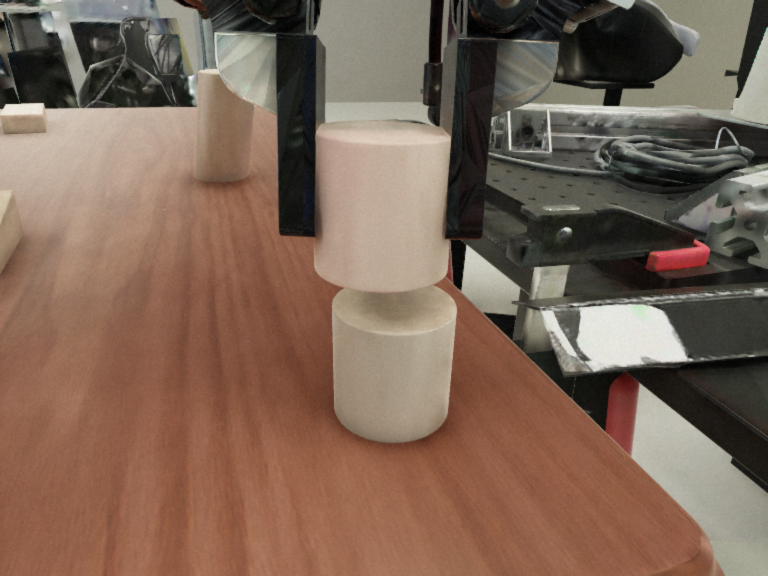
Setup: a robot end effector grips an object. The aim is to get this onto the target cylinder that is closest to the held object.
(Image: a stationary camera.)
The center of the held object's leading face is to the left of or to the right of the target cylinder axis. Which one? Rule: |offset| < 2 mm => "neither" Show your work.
Leading end at [381, 267], target cylinder at [394, 302]
Gap along the axis ≈ 10.0 mm
Pushed straight on, it lands at [379, 307]
Its miss has a component of 14.3 px to the left
Scale that way ≈ 4.37 px/mm
Offset = 14.3 / 4.37 = 3.3 mm
=> Left
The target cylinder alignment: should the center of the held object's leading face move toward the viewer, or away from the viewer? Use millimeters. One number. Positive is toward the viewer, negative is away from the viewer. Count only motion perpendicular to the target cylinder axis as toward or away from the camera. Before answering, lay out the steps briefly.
Leading end at [381, 267], target cylinder at [394, 302]
Gap along the axis ≈ 10.0 mm
Pushed straight on, it lands at [379, 307]
Its miss has a component of 6.1 px toward the viewer
Scale that way ≈ 1.99 px/mm
Offset = 6.1 / 1.99 = 3.1 mm
=> -3.1
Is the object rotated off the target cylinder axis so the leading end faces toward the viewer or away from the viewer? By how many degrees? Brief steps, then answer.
If it were straight, the object would be seen about 67° from end-on
It's seen about 69° from end-on
Its top leans 69 - 67 = 2° away from the viewer, so its leading end points toward the viewer
=> Toward, 2°
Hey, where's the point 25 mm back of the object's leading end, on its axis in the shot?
[385, 151]
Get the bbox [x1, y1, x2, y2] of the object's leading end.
[314, 245, 447, 294]
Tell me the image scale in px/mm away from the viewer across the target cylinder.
2.0
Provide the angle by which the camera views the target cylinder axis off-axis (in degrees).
63°
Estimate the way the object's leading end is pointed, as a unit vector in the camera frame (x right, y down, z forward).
[-0.03, 0.92, 0.40]
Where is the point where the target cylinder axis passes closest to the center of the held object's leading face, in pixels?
[396, 262]
